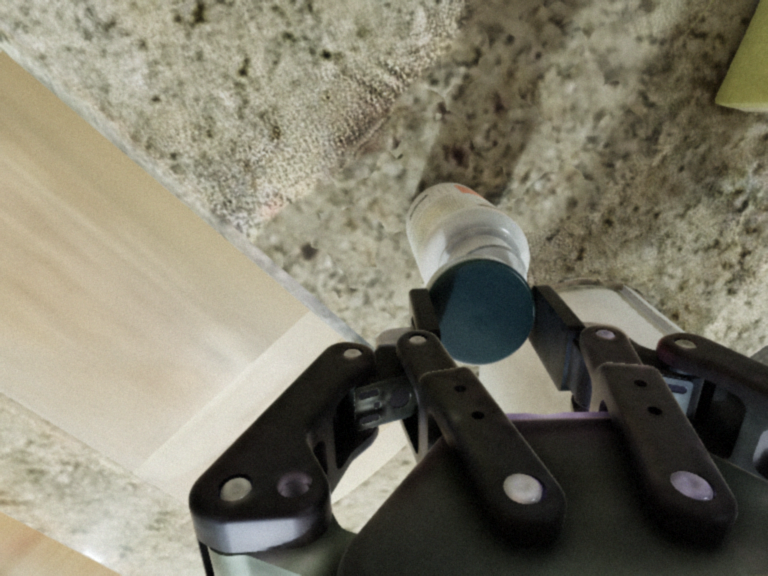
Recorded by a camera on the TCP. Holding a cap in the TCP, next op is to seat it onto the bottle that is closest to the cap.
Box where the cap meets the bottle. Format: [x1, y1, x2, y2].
[370, 220, 580, 430]
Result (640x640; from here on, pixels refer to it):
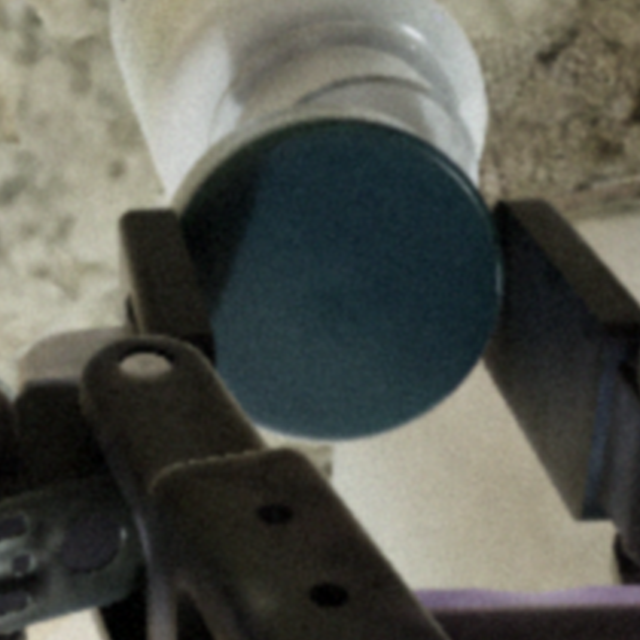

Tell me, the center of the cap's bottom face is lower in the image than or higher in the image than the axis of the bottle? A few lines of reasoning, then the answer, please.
Leading end at (316, 259), bottle at (363, 186)
Gap along the axis ≈ 14.5 mm
Pushed straight on, it lands at (292, 216)
Its miss has a component of 28.4 px toward the bottom of the picture
Scale that way ≈ 6.85 px/mm
Offset = 28.4 / 6.85 = 4.1 mm
=> lower

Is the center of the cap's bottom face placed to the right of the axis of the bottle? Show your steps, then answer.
Leading end at (316, 259), bottle at (363, 186)
Gap along the axis ≈ 14.5 mm
Pushed straight on, it lands at (292, 216)
Its miss has a component of 68.9 px to the left
Scale that way ≈ 7.26 px/mm
Offset = 68.9 / 7.26 = 9.5 mm
=> no

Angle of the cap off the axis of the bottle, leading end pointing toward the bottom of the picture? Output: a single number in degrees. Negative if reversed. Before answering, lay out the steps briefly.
Leading end at (316, 259)
10 mm back along its center line: (330, 280)
If it were straight, that would be at (336, 292)
The difference has a component of 11.6 px toward the top of the picture
At about 7.6 px/mm, that's 11.6 / 7.6 = 1.5 mm
Its rear end leans asin(1.5 / 10) = 9° that way, so its leading end points toward the bottom of the picture
=> 9
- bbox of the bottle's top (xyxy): [247, 74, 479, 292]
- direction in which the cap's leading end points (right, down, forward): [0.03, -0.22, 0.97]
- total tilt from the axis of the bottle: 10°
